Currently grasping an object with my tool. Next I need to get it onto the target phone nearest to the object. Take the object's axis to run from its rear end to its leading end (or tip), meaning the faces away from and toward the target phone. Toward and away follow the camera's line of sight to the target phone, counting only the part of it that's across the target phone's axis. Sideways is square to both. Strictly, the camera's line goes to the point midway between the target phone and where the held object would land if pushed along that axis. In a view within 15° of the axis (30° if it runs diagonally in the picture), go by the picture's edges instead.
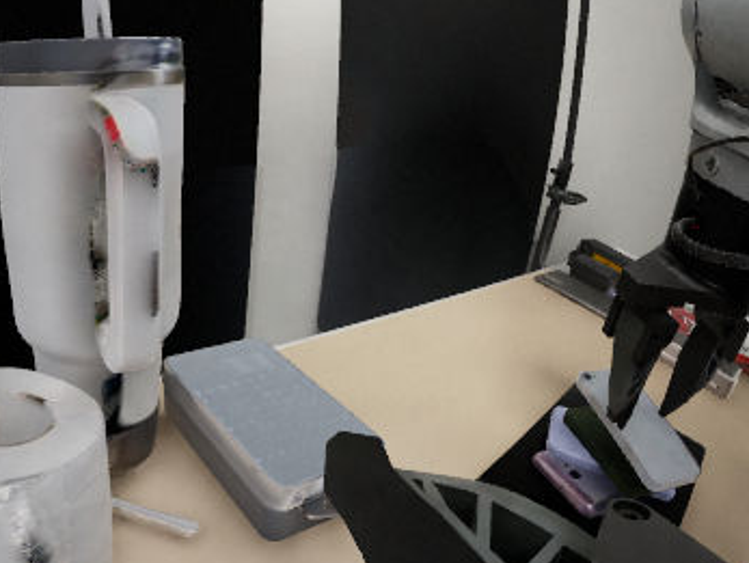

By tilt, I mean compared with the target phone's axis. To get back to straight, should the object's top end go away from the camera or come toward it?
Away
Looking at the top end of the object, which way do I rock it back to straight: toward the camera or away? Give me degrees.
Away from the camera, 5°
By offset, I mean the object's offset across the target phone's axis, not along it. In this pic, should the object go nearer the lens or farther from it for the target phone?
Farther
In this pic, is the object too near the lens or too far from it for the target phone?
Too near
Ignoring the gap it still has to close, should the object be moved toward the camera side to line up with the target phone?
No
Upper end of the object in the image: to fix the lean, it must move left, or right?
left
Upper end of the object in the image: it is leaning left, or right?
right
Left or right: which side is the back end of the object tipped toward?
Right
